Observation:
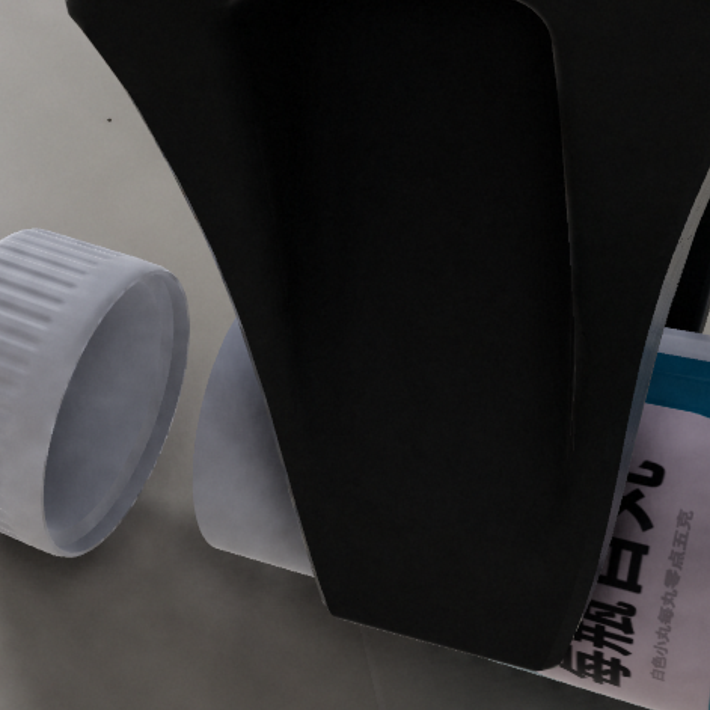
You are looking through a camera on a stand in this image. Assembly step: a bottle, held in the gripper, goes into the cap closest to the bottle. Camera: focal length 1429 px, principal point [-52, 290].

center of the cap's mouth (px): [120, 414]
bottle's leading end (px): [251, 417]
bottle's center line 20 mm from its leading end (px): [425, 459]
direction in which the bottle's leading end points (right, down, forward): [-0.82, -0.18, 0.54]
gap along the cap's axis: 1.33 cm
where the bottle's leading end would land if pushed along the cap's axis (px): [148, 381]
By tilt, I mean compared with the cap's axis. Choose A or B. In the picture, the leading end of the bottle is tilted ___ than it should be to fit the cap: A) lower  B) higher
A
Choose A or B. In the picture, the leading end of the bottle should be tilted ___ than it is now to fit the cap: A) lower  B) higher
B
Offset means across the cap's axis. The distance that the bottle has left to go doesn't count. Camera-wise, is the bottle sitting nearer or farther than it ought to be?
farther
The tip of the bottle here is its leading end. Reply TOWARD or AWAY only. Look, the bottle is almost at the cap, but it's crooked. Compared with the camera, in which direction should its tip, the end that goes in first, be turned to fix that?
TOWARD
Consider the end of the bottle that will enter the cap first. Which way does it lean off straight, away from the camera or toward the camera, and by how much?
Away from the camera, 4°
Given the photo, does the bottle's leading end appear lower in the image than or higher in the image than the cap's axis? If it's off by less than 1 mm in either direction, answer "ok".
higher
